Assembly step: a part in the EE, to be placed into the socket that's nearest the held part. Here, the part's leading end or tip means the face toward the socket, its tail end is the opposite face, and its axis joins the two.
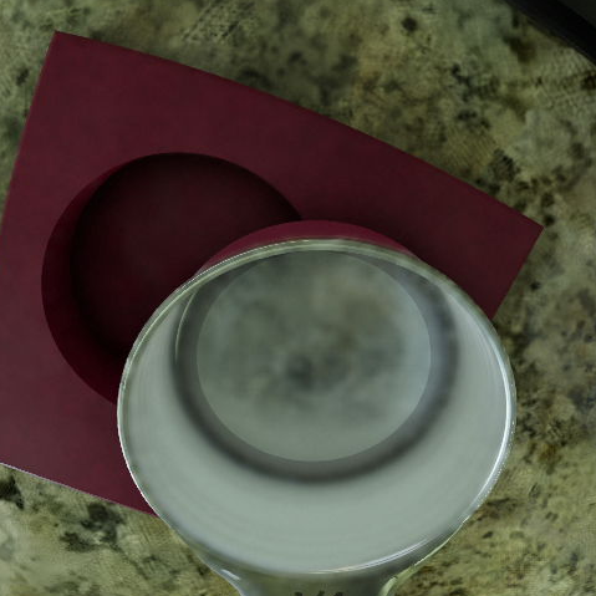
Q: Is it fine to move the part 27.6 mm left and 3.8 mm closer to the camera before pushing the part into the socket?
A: Yes. It's already straight, so go ahead.
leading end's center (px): [314, 363]
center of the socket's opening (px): [177, 298]
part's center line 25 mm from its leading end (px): [318, 439]
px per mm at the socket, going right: 5.0
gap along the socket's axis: 11.6 mm
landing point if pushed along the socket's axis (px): [311, 339]
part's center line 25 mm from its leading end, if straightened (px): [321, 436]
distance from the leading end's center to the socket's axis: 27.9 mm
